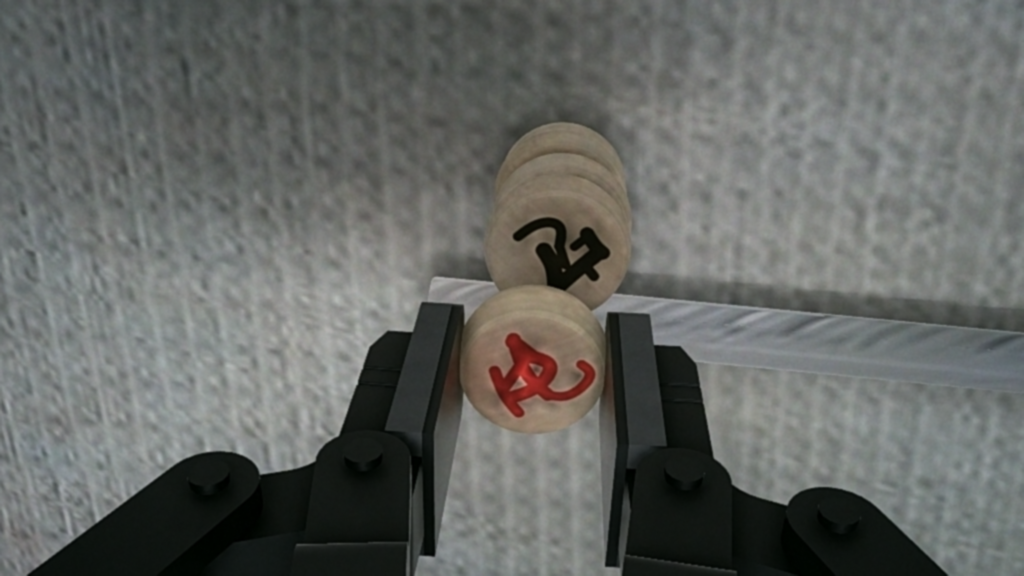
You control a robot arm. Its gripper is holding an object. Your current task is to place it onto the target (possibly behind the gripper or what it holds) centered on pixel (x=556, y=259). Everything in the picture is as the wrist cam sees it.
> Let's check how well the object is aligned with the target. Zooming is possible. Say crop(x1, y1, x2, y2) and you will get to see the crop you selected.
crop(310, 116, 770, 576)
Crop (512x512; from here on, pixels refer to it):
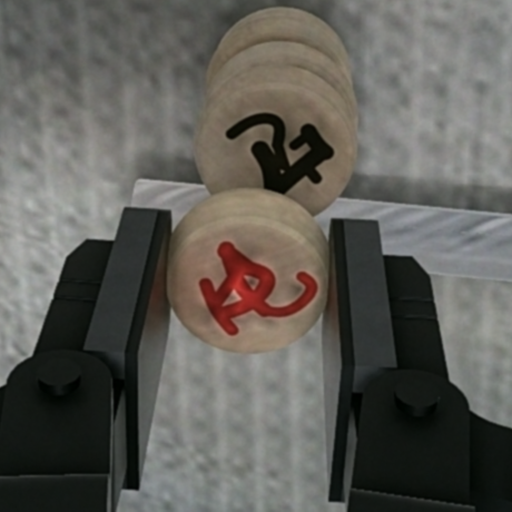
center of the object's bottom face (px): (249, 252)
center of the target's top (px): (274, 159)
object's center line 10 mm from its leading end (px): (246, 287)
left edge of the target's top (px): (197, 153)
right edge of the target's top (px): (352, 165)
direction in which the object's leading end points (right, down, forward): [0.06, -0.47, 0.88]
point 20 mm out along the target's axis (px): (271, 215)
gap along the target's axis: 3.8 mm
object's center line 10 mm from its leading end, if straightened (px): (246, 283)
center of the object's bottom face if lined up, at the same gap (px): (274, 169)
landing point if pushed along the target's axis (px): (250, 241)

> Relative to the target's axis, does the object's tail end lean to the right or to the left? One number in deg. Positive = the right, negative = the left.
0

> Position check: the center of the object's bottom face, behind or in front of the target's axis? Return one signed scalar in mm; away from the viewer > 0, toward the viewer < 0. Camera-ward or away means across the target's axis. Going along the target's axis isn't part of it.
14.0

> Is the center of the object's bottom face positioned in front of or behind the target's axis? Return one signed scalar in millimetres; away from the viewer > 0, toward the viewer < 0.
14.0

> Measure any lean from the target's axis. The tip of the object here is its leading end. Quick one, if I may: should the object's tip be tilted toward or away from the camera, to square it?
Away
